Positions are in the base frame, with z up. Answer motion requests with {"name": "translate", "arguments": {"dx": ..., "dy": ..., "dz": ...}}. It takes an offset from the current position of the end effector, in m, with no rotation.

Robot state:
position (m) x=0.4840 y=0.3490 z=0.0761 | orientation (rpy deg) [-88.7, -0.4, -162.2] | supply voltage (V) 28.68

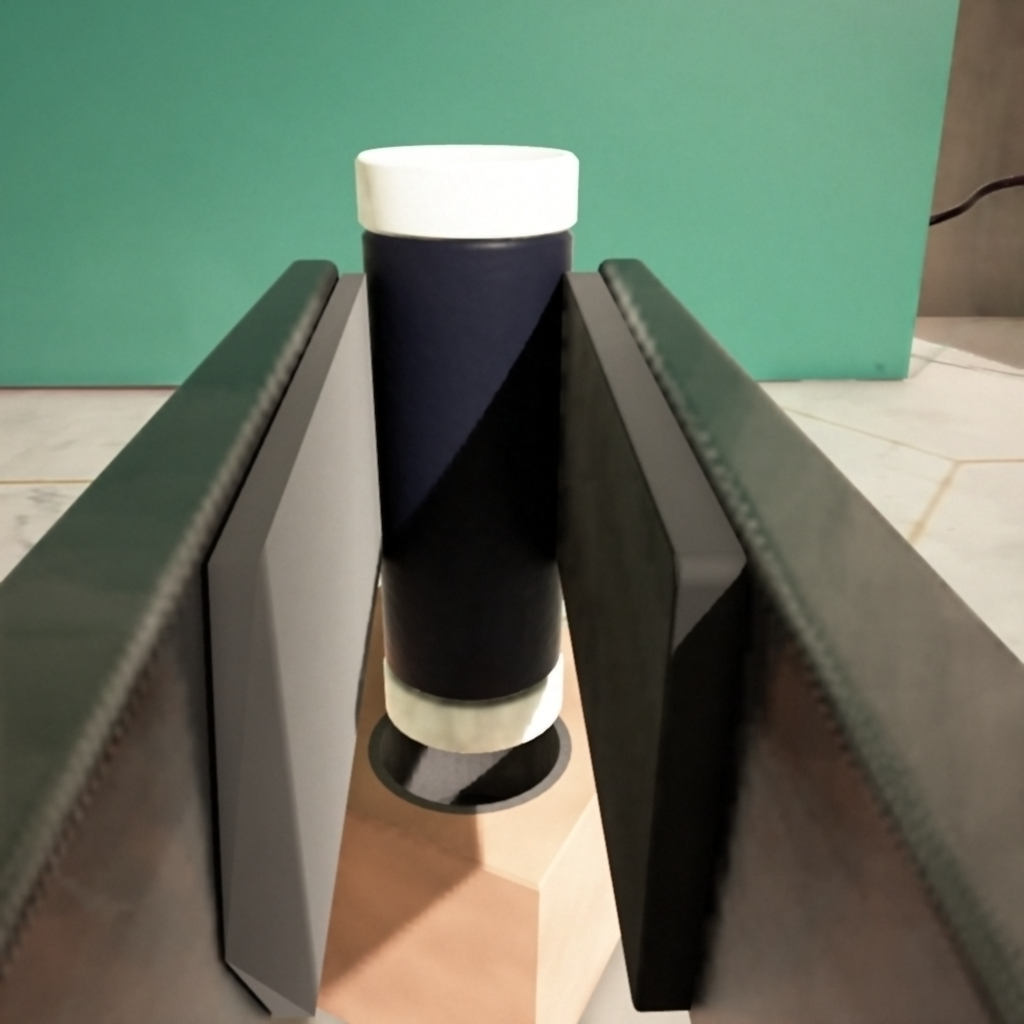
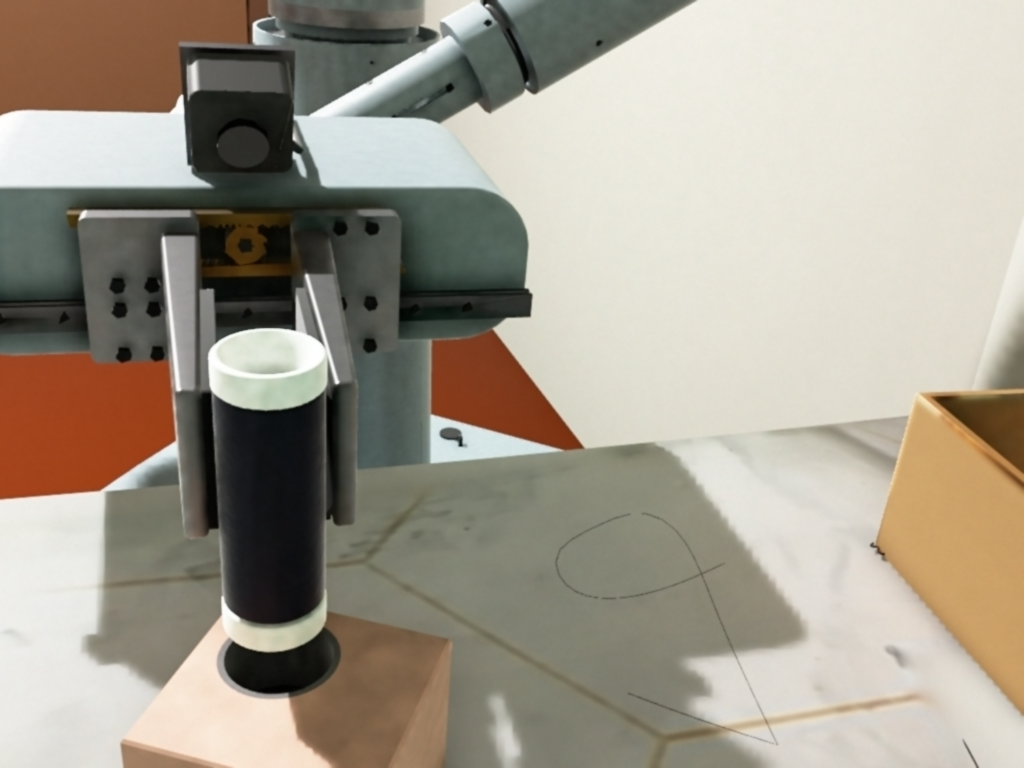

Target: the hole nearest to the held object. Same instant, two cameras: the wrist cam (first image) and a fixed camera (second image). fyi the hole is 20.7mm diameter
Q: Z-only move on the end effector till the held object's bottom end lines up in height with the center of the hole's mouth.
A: {"name": "translate", "arguments": {"dx": 0.0000, "dy": 0.0000, "dz": -0.0075}}

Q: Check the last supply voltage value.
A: 28.68 V

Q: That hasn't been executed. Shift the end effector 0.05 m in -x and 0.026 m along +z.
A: {"name": "translate", "arguments": {"dx": -0.0500, "dy": 0.0000, "dz": 0.0260}}
